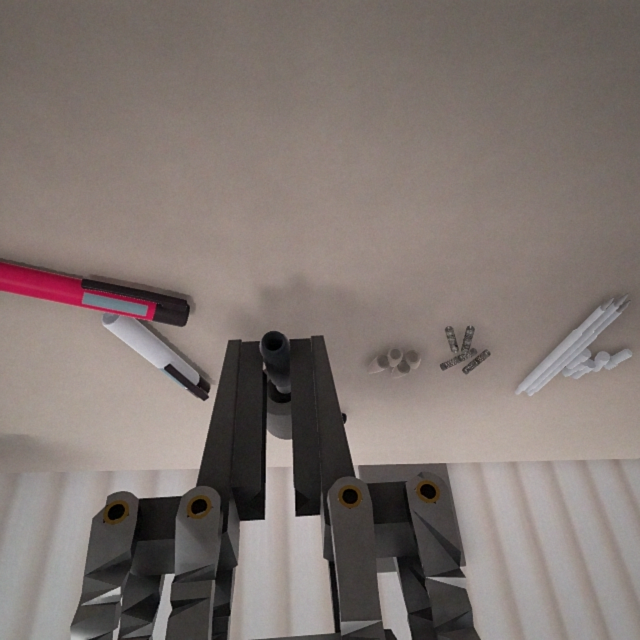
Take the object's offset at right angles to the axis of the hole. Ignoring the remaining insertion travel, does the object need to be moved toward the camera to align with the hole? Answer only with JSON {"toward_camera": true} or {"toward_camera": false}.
{"toward_camera": false}

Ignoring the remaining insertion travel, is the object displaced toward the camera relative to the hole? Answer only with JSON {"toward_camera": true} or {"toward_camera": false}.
{"toward_camera": true}

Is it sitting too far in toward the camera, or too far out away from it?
Too far in toward the camera

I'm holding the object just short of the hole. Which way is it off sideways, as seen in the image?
Right.

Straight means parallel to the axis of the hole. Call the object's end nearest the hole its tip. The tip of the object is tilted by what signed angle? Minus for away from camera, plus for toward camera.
-9°

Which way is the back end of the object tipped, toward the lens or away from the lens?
Toward the lens
